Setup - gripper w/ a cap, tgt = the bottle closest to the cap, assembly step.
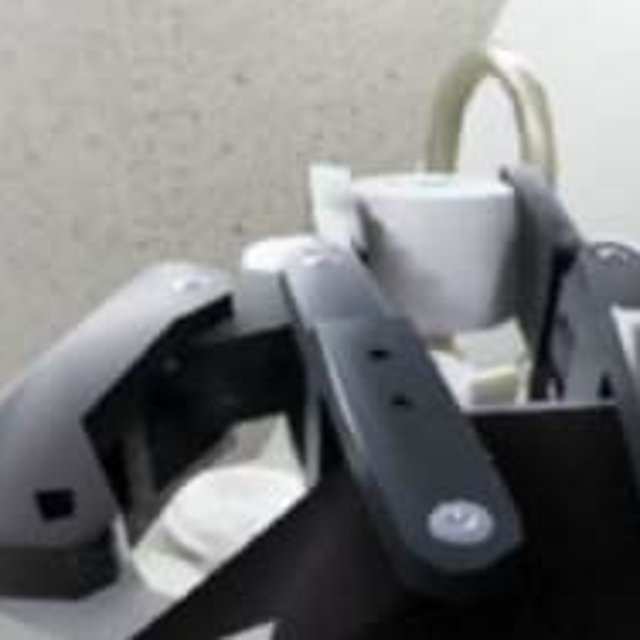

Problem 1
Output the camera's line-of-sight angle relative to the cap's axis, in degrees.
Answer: 74
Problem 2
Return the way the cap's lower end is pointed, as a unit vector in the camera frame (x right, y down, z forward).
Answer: [0.00, 0.99, 0.17]
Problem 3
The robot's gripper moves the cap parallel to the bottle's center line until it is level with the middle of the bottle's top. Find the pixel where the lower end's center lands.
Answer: [422, 395]
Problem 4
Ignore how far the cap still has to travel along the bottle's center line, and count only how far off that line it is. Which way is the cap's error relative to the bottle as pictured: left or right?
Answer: Right
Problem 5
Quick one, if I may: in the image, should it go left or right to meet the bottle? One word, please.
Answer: left
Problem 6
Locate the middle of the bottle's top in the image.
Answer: [409, 371]
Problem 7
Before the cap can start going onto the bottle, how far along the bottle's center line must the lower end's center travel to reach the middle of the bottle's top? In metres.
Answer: 0.017 m
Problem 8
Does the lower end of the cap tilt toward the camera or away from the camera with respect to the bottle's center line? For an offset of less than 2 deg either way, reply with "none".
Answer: Toward
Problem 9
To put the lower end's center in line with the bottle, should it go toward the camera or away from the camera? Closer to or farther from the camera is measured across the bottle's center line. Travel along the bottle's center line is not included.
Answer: Away
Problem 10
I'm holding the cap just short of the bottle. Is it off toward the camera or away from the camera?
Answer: It's off toward the camera.
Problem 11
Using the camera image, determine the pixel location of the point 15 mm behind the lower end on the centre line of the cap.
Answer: [431, 229]
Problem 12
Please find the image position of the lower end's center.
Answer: [428, 309]
